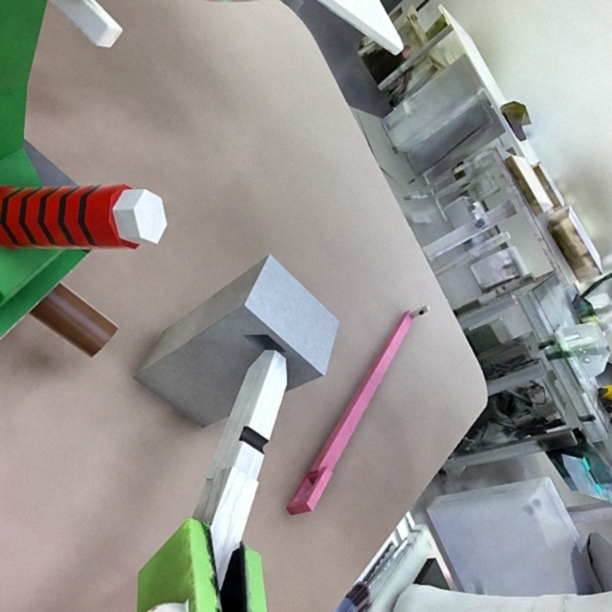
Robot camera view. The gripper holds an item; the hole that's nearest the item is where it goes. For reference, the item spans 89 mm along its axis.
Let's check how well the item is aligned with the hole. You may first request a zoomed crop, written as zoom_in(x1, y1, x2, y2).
zoom_in(160, 310, 350, 500)
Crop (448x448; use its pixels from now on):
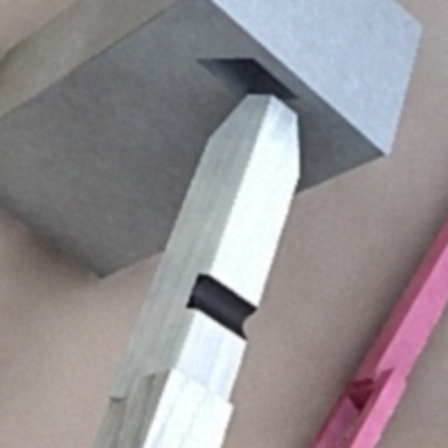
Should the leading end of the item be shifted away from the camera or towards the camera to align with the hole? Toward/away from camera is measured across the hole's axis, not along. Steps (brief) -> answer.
Leading end at [272, 103], hole at [247, 79]
Gap along the axis ≈ 2.0 mm
Pushed straight in, it lands at [275, 95]
Its miss has a component of 5.0 px away from the camera
Scale that way ≈ 3.53 px/mm
Offset = 5.0 / 3.53 = 1.4 mm
Answer: Towards
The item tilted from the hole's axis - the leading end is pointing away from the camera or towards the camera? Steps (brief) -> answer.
Leading end at [272, 103]
50 mm back along its center line: [182, 359]
If it were straight, that would be at [179, 348]
The difference has a component of 9.5 px away from the camera
At about 3.13 px/mm, that's 9.5 / 3.13 = 3.0 mm
Its tail end leans asin(3.0 / 50) = 3° that way, so its leading end points towards the camera
Answer: Towards
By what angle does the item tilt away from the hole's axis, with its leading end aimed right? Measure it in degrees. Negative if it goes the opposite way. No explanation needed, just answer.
-1
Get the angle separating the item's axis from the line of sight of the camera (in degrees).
54°
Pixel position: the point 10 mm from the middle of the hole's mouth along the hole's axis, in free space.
[230, 119]
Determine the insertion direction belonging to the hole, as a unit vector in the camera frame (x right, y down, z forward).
[0.23, -0.65, 0.72]
